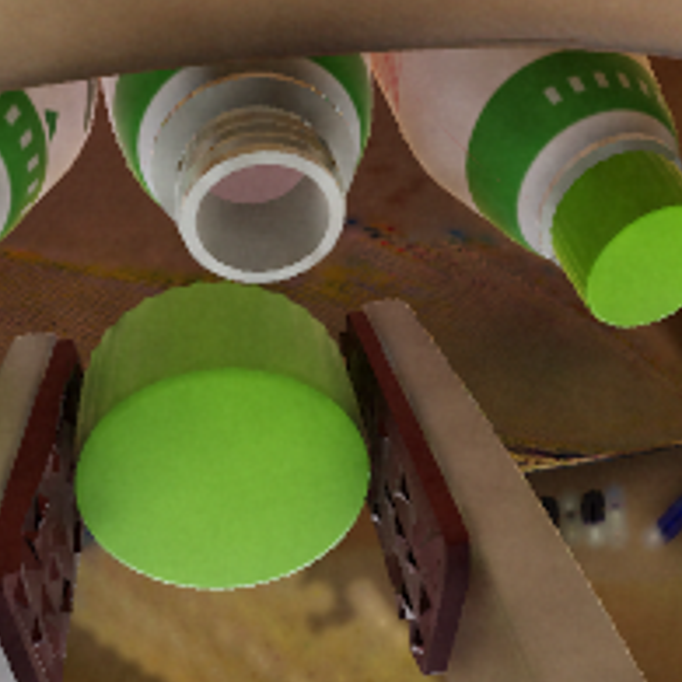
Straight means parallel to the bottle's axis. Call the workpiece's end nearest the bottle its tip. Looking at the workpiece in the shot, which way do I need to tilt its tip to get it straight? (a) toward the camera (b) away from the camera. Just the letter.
a
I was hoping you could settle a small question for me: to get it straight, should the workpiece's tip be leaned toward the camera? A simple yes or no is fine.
Yes
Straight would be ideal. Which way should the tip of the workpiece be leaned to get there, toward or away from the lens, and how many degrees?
Toward the lens, 16°
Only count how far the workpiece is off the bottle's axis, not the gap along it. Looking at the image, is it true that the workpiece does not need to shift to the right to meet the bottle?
No
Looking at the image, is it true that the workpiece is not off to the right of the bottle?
Yes
